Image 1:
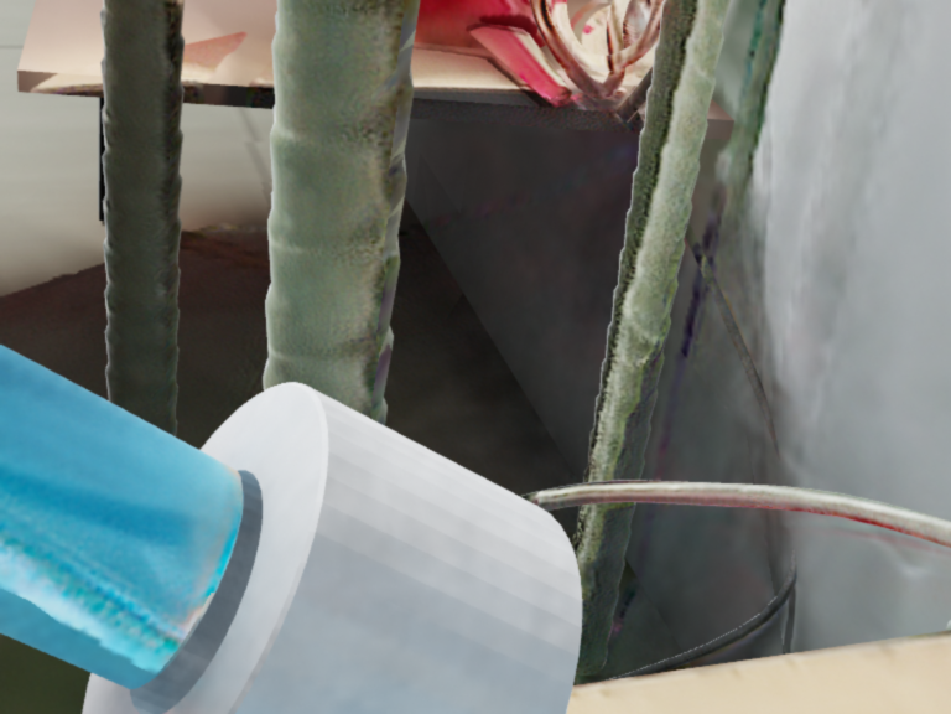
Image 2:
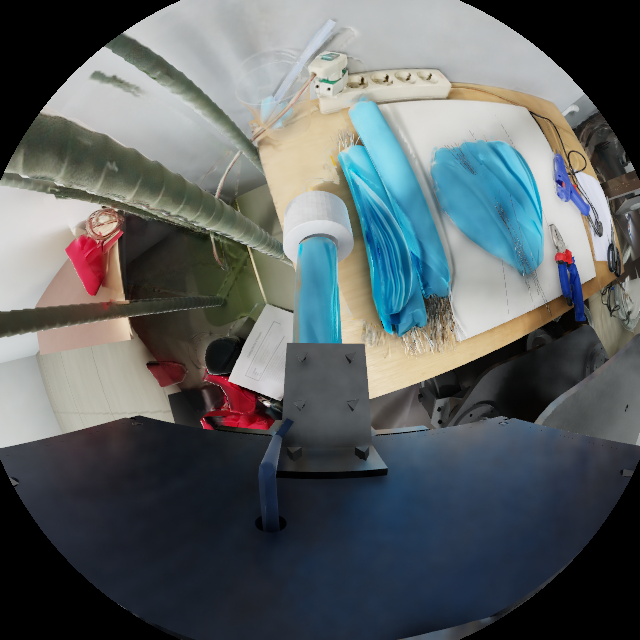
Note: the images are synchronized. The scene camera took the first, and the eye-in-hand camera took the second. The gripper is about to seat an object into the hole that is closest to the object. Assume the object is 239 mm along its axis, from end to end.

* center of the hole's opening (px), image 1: x=193, y=589
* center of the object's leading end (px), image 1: x=188, y=578
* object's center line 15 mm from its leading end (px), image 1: x=99, y=536
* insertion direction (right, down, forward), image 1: [0.79, 0.44, 0.43]
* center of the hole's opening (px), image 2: x=318, y=246
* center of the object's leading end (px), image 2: x=317, y=247
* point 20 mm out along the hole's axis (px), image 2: x=320, y=262
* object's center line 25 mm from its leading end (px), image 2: x=317, y=268
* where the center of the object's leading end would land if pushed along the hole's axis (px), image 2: x=317, y=246
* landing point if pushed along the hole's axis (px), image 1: x=195, y=581
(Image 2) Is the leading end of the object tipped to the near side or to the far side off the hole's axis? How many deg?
1.2 degrees to the near side
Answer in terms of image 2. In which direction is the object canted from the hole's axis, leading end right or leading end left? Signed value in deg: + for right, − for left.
+3.2
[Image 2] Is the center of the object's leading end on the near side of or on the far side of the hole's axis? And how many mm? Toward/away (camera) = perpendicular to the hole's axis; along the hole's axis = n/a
0.1 mm to the near side
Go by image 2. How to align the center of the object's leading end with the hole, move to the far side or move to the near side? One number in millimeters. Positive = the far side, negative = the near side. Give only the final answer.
+0.1
